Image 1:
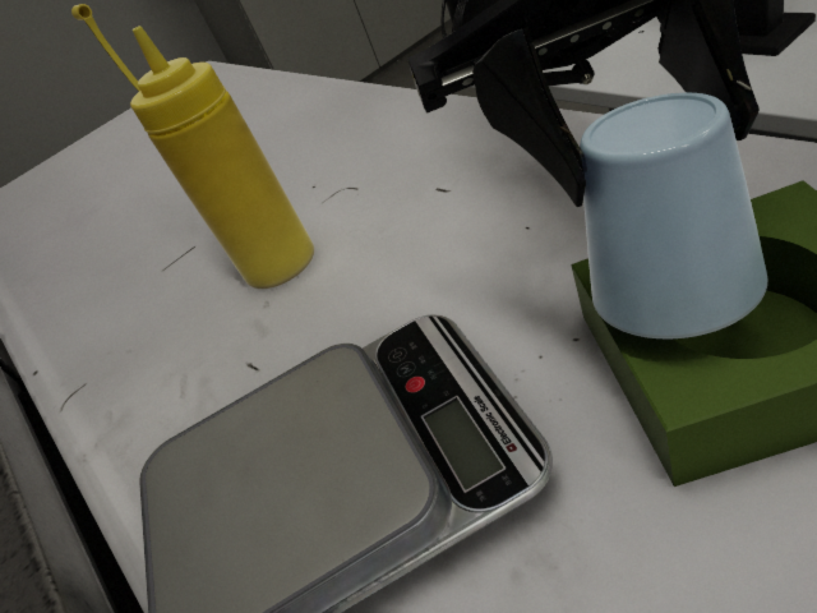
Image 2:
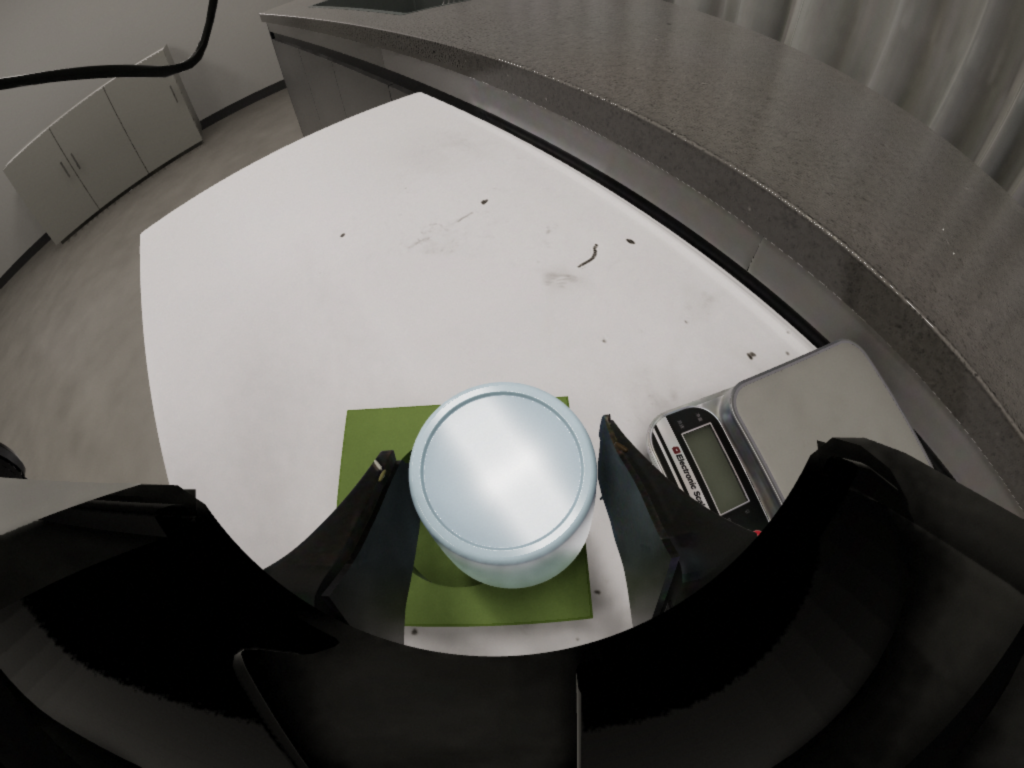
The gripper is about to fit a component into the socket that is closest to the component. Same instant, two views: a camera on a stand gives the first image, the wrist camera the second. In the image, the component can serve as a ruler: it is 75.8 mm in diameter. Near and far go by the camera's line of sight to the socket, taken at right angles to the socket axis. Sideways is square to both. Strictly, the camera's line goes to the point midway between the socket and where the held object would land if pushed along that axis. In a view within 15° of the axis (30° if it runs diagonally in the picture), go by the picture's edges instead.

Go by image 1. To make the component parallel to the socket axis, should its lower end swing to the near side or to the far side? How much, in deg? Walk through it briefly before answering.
If it were straight, the component would be seen about 47° from end-on
It's seen about 53° from end-on
Its upper end leans 53 - 47 = 6° to the far side, so its lower end points to the near side
Final answer: Far side, 6°
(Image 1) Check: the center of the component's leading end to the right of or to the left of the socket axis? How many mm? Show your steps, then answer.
Lower end at (675, 285), socket at (738, 292)
Gap along the axis ≈ 12.7 mm
Pushed straight in, it lands at (677, 304)
Its miss has a component of 62.4 px left
Scale that way ≈ 2.35 px/mm
Offset = 62.4 / 2.35 = 26.6 mm
Final answer: Left, 26.6 mm
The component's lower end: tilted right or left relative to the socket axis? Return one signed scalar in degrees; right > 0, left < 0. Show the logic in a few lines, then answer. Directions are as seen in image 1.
Lower end at (675, 285)
50 mm back along its center line: (660, 191)
If it were straight, that would be at (666, 197)
The difference has a component of 5.6 px left
At about 2.59 px/mm, that's 5.6 / 2.59 = 2.2 mm
Its upper end leans asin(2.2 / 50) = 3° that way, so its lower end points right
Final answer: 3
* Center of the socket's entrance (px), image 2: (458, 506)
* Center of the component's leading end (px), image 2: (511, 507)
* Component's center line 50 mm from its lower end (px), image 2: (506, 487)
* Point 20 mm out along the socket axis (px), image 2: (452, 494)
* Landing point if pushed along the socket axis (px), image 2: (512, 513)
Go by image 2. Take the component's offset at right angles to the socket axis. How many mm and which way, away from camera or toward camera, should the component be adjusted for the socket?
13.2 mm away from the camera.
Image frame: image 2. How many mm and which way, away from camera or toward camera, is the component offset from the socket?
13.2 mm toward the camera.
